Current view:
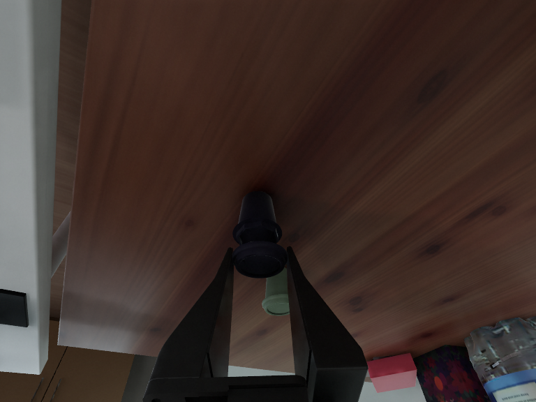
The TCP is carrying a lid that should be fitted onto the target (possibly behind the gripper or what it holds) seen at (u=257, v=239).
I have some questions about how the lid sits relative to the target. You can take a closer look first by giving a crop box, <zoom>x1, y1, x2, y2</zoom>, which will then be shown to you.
<zoom>210, 200, 310, 300</zoom>
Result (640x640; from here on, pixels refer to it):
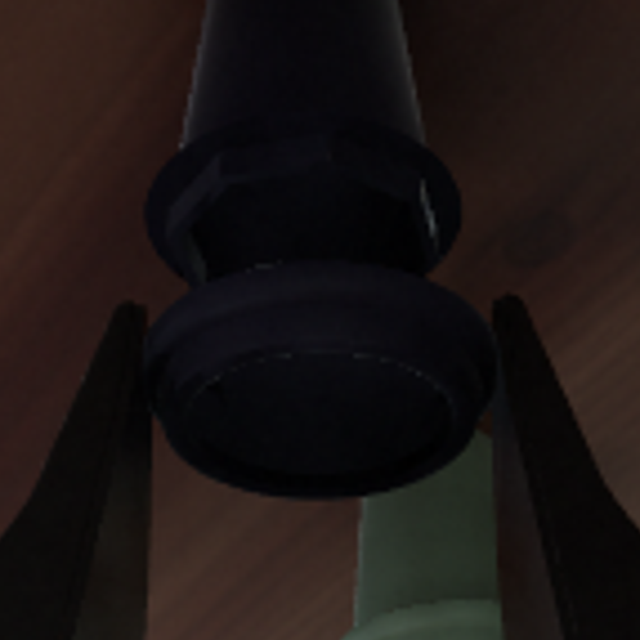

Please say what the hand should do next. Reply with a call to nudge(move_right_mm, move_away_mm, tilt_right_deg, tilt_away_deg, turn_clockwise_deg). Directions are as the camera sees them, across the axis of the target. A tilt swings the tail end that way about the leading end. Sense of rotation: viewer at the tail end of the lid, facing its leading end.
nudge(-1.7, 5.1, 1, -3, 0)
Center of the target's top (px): (302, 250)
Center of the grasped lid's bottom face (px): (320, 362)
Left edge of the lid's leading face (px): (140, 364)
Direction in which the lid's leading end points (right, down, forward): [-0.02, -0.73, 0.69]
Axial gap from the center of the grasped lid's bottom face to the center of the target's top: 18.3 mm
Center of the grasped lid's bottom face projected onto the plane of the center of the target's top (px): (318, 220)
